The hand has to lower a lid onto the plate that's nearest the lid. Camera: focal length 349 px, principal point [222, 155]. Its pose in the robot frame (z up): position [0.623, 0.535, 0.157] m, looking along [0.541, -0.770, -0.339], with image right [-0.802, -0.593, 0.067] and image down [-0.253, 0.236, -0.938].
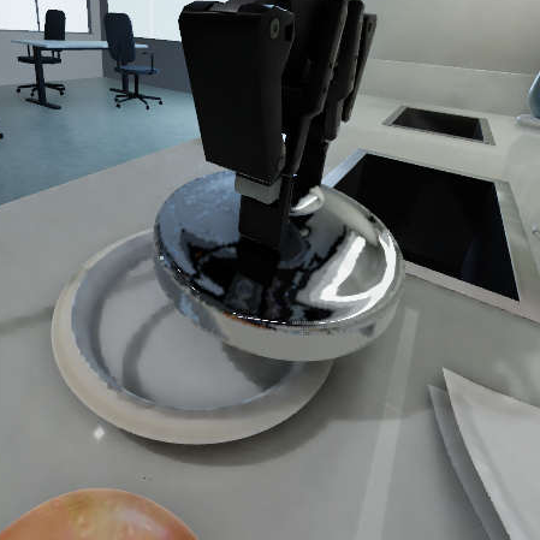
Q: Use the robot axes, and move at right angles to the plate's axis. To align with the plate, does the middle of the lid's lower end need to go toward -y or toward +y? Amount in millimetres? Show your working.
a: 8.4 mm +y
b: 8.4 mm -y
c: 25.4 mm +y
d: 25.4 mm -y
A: Move to the right ≈ -37.0 mm, along [-0.86, -0.51, 0.00]
Move further from the camera ≈ -7.6 mm, along [0.51, -0.86, 0.00]
y: -37.0 × -0.51 + -7.6 × -0.86 = 25.4 mm
So: c
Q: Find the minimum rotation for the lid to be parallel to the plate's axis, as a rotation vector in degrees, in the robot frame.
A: [3, 4, 0]
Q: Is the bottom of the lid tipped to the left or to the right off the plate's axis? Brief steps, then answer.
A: Bottom at [271, 250]
10 mm back along its center line: [274, 236]
If it were straight, that would be at [273, 235]
The difference has a component of 0.7 px to the right
At about 1.85 px/mm, that's 0.7 / 1.85 = 0.4 mm
Its top leans asin(0.4 / 10) = 2° that way, so its bottom points to the left
So: Left
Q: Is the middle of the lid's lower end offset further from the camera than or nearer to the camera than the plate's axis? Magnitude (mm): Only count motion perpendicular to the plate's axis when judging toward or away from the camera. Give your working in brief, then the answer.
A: Bottom at [271, 250], plate at [201, 289]
Gap along the axis ≈ 26.2 mm
Pushed straight on, it lands at [266, 288]
Its miss has a component of 9.2 px further from the camera
Scale that way ≈ 1.21 px/mm
Offset = 9.2 / 1.21 = 7.6 mm
So: Further, 7.6 mm
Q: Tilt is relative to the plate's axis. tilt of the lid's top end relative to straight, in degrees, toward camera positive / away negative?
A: +5°
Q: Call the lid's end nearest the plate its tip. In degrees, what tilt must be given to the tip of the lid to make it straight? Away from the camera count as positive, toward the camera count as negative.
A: -5°
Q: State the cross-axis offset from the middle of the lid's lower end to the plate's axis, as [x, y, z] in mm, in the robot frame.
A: [27.9, 25.5, 0.0]
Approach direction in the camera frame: [-0.07, 0.94, 0.34]
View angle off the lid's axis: 51 degrees
